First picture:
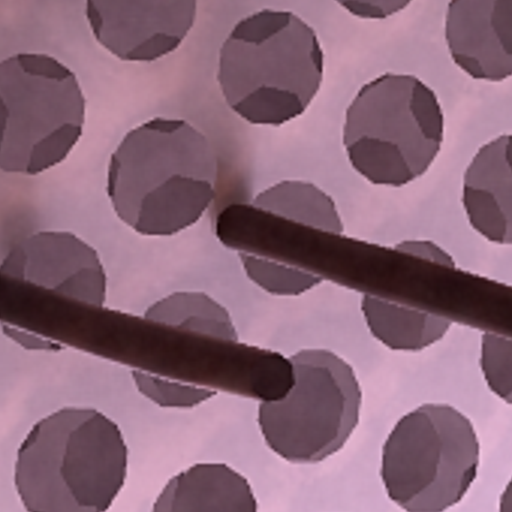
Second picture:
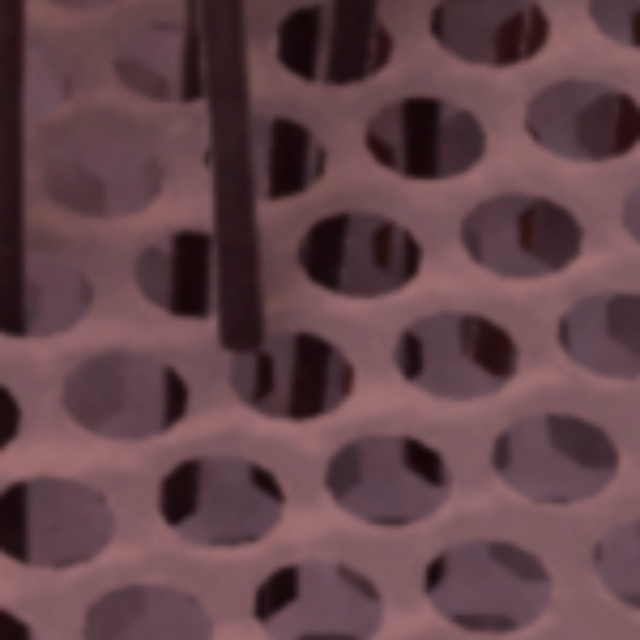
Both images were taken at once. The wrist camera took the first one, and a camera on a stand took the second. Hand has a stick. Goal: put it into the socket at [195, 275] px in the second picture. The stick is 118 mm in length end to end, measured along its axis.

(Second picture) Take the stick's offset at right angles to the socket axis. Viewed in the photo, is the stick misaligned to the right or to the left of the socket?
Right

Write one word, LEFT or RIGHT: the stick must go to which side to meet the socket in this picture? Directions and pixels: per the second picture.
LEFT

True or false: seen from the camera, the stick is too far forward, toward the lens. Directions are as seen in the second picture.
True

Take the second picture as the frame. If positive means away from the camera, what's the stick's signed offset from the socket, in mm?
-5.8 mm

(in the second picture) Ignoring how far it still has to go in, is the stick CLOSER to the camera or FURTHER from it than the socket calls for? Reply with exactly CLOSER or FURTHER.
CLOSER

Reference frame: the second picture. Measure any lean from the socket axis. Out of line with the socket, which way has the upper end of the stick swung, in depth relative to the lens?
Away from the lens

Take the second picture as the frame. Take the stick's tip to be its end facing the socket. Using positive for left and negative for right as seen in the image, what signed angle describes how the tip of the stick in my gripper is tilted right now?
-5°
